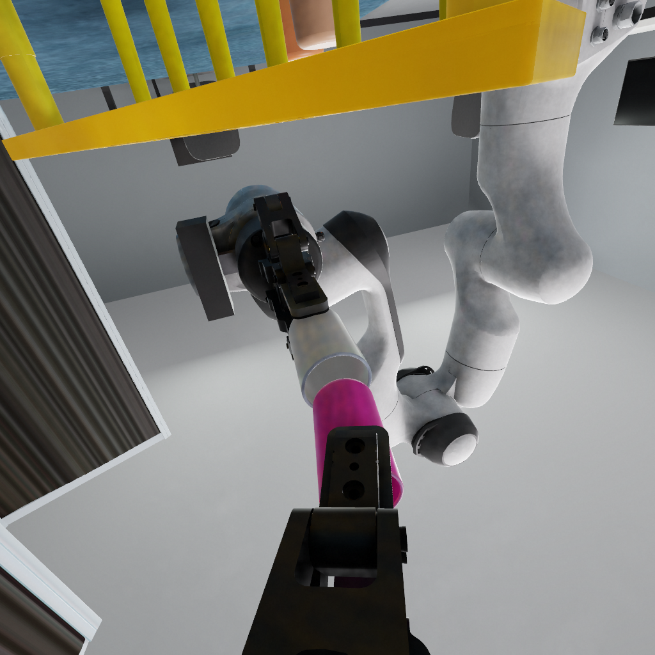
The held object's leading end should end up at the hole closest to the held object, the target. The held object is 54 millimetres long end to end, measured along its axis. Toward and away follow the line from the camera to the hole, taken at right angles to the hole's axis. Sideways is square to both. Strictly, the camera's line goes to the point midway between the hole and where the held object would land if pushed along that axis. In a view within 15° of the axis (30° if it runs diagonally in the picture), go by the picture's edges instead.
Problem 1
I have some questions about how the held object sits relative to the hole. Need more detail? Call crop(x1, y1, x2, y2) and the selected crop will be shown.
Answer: crop(270, 330, 420, 480)
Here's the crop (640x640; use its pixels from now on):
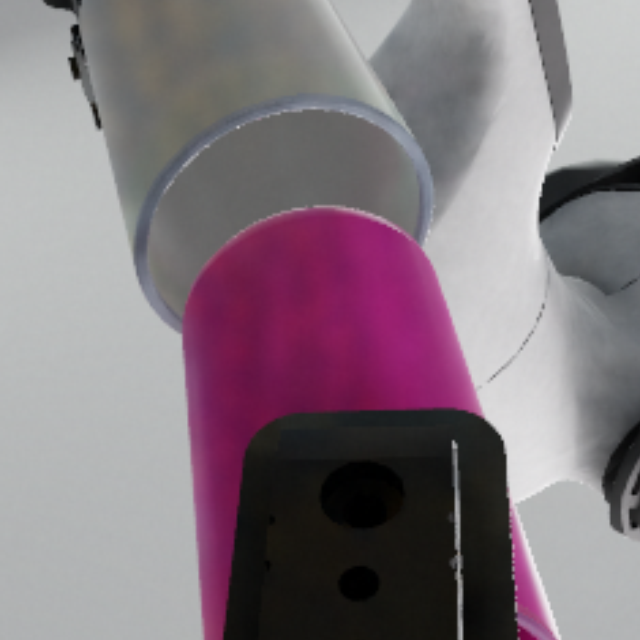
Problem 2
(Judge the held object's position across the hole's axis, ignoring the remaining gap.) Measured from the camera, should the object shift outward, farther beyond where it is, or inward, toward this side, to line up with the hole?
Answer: Inward
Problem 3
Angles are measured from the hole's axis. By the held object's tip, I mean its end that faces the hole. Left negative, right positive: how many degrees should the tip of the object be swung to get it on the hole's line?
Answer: -7°
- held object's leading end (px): (306, 292)
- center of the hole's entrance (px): (288, 232)
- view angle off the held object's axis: 43°
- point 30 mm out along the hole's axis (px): (374, 415)
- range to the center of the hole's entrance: 18.3 cm
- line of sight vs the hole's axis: 41°
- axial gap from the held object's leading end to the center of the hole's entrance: 0.003 m
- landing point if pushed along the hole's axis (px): (298, 275)
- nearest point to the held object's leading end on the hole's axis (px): (296, 249)
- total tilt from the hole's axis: 7°
